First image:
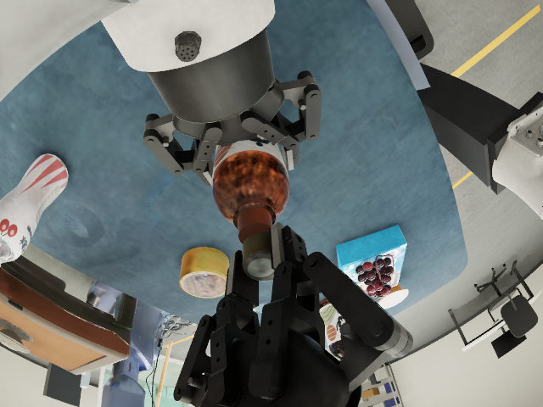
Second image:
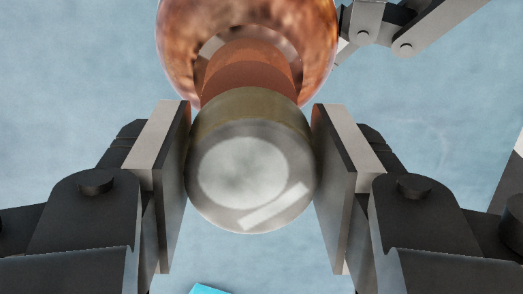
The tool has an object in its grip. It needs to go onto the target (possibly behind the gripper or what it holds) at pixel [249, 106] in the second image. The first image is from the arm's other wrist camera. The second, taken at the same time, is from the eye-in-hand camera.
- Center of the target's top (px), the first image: (256, 235)
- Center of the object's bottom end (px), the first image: (264, 248)
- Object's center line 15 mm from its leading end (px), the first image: (265, 264)
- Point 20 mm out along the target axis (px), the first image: (259, 258)
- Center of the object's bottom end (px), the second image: (250, 145)
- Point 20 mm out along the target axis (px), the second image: (250, 148)
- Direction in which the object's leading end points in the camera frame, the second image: [-0.04, -0.43, 0.90]
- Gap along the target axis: 8.2 mm
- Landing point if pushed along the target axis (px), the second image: (250, 128)
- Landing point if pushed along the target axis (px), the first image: (263, 239)
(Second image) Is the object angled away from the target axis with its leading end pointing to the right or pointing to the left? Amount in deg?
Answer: 0°
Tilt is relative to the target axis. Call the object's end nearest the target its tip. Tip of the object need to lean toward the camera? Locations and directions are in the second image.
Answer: Yes
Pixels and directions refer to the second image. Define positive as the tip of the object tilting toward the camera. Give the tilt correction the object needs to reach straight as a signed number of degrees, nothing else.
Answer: 7
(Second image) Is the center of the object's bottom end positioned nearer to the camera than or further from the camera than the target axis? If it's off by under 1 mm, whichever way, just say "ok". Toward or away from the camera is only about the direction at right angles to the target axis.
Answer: Further
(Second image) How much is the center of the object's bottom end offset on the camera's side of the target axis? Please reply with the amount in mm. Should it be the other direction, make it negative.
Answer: -6.7
